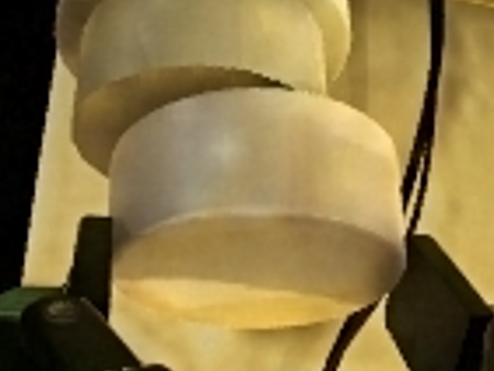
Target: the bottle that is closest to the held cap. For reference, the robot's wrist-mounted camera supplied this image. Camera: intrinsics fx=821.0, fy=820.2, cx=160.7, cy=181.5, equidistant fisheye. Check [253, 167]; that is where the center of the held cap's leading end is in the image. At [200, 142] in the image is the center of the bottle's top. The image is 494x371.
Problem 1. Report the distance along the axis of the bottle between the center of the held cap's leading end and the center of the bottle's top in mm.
3 mm
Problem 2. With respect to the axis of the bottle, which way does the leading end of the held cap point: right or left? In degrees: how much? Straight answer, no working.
1° left
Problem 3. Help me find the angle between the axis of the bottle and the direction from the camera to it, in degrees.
59
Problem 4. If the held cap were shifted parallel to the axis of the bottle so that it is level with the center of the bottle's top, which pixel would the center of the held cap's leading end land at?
[253, 154]
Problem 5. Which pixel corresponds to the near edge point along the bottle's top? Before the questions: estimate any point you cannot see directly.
[197, 64]
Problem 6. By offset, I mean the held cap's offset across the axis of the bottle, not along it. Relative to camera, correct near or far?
Near
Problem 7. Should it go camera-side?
Yes.
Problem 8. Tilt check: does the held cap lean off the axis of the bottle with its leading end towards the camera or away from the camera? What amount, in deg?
1° away
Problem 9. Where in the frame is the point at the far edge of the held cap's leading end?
[249, 229]
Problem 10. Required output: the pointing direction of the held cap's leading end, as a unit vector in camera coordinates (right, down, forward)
[0.03, -0.87, 0.49]
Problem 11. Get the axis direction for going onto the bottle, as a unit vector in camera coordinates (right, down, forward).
[0.05, -0.88, 0.47]
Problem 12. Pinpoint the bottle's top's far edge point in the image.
[203, 201]
